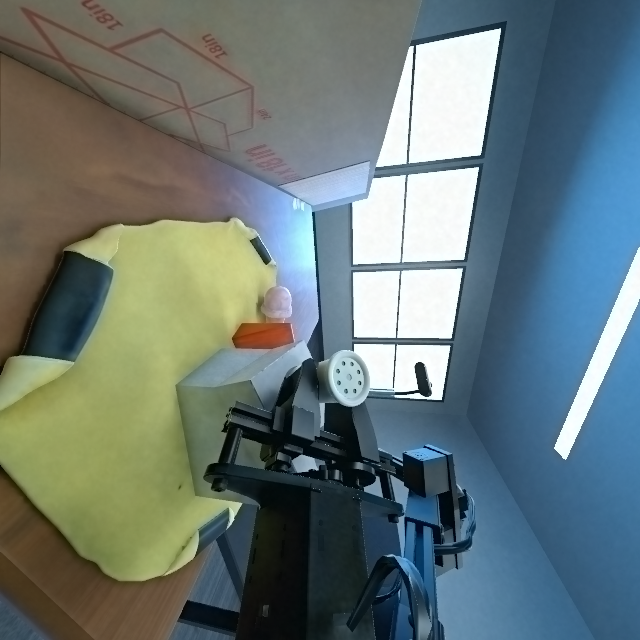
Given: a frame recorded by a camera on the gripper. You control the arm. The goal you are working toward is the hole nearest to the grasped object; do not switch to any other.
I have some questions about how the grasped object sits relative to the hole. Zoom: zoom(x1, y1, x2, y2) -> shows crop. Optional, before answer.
zoom(250, 350, 410, 510)
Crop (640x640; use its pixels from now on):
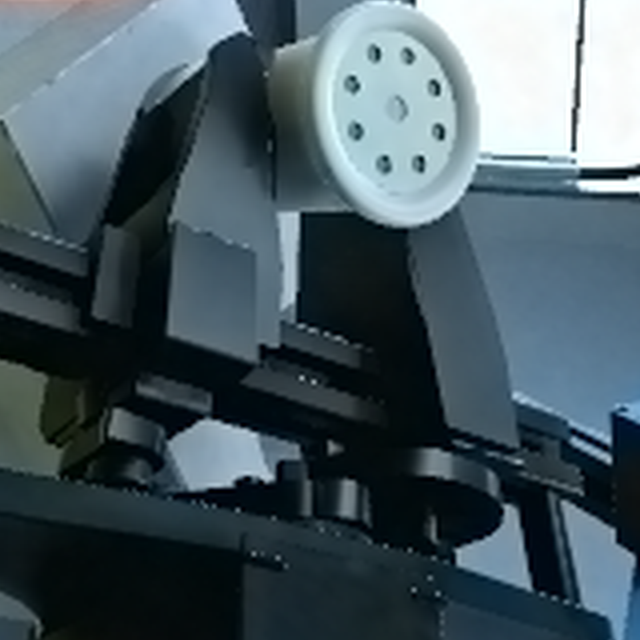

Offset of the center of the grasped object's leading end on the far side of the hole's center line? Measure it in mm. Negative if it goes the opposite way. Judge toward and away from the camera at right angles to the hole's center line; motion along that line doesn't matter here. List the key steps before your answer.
Leading end at (224, 142), hole at (197, 157)
Gap along the axis ≈ 7.3 mm
Pushed straight in, it lands at (194, 146)
Its miss has a component of 1.8 px to the near side
Scale that way ≈ 3.73 px/mm
Offset = 1.8 / 3.73 = 0.5 mm
=> -0.5

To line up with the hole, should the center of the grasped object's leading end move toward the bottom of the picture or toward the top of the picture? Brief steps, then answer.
Leading end at (224, 142), hole at (197, 157)
Gap along the axis ≈ 7.3 mm
Pushed straight in, it lands at (194, 146)
Its miss has a component of 11.0 px toward the top of the picture
Scale that way ≈ 5.68 px/mm
Offset = 11.0 / 5.68 = 1.9 mm
=> down

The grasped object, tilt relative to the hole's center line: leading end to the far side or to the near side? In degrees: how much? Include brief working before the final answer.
If it were straight, the grasped object would be seen about 49° from end-on
It's seen about 30° from end-on
Its rear end leans 49 - 30 = 19° to the near side, so its leading end points to the far side
=> far side, 19°
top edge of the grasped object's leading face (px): (213, 58)
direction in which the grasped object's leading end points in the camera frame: [-0.54, 0.32, 0.78]
